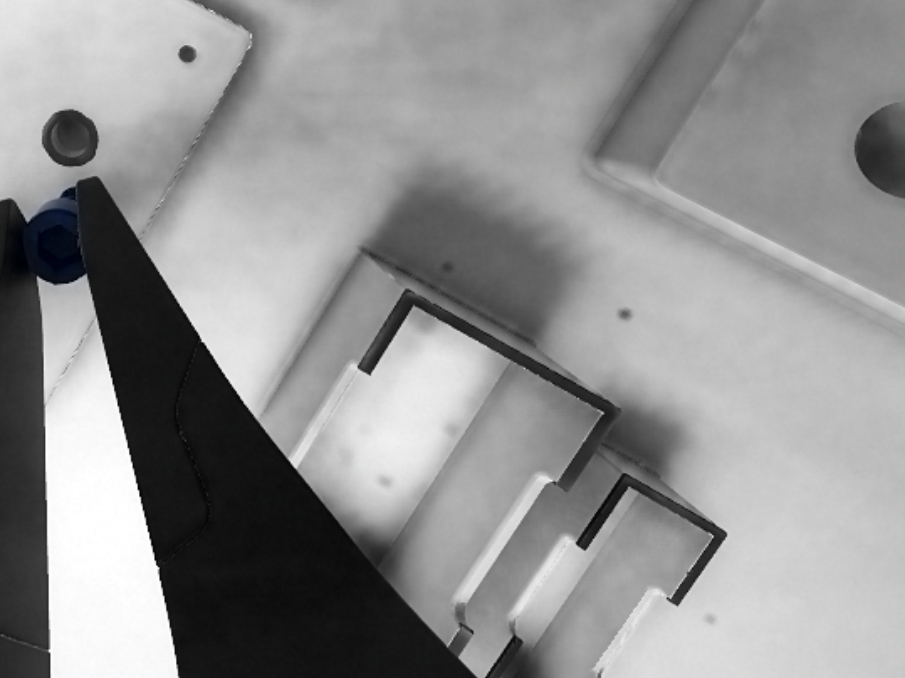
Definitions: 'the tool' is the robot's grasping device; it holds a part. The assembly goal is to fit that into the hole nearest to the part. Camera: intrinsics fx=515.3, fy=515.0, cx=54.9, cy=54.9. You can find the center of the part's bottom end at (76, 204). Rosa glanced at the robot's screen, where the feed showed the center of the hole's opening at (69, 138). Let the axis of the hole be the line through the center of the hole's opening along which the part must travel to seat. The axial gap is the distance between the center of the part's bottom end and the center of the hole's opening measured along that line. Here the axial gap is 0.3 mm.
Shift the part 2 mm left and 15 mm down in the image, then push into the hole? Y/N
No. That move goes the wrong way. Shift the part 2 mm left and 15 mm up in the image. Then guide it straight in.
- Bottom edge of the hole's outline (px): (69, 158)
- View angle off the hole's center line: 11°
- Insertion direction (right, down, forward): [0.15, 0.00, 0.99]
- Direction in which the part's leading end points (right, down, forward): [0.15, 0.03, 0.99]
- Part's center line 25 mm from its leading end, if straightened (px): (61, 245)
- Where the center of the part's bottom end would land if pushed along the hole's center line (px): (76, 204)
